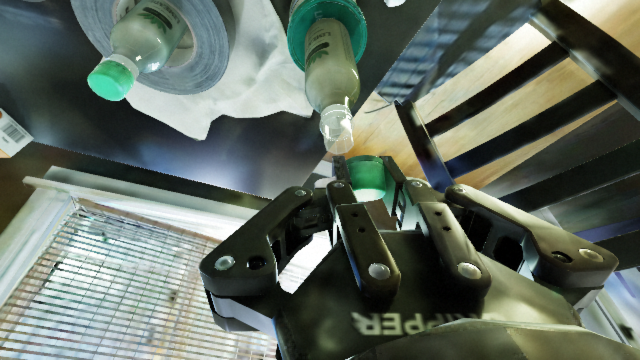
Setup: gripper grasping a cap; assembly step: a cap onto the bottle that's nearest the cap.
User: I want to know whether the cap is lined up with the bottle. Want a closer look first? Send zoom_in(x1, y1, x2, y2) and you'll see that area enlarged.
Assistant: zoom_in(280, 80, 410, 210)
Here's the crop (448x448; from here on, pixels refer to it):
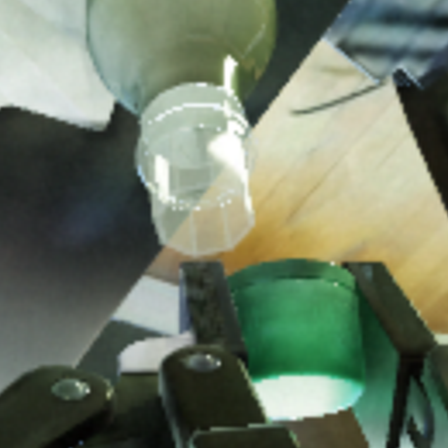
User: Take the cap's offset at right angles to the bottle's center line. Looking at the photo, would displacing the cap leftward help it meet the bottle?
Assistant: Yes
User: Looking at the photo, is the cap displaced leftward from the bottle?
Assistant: No
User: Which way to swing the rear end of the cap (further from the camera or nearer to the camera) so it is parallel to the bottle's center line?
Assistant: nearer
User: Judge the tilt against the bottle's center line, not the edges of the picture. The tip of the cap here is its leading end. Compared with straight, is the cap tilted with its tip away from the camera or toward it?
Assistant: It's tilted with its tip toward the camera.
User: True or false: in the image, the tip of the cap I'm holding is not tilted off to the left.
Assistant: True
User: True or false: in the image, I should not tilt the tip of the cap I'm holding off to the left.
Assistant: False
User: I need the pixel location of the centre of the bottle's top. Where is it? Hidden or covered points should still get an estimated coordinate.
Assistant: [204, 220]
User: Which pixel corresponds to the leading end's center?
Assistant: [284, 290]
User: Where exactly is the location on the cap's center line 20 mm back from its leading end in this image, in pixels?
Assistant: [293, 394]
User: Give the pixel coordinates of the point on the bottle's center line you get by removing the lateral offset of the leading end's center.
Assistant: [214, 305]
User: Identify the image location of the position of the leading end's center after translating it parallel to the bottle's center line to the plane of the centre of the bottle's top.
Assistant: [268, 205]
